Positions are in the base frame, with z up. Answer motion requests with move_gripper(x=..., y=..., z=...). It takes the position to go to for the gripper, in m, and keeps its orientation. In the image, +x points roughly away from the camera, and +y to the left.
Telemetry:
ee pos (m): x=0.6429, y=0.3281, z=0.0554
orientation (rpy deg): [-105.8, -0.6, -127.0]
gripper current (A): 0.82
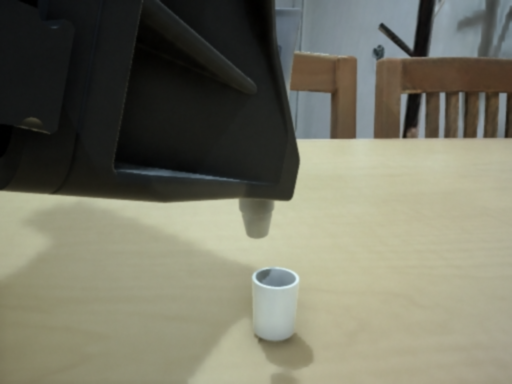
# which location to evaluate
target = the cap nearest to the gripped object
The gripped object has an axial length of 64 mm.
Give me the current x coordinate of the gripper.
0.6429
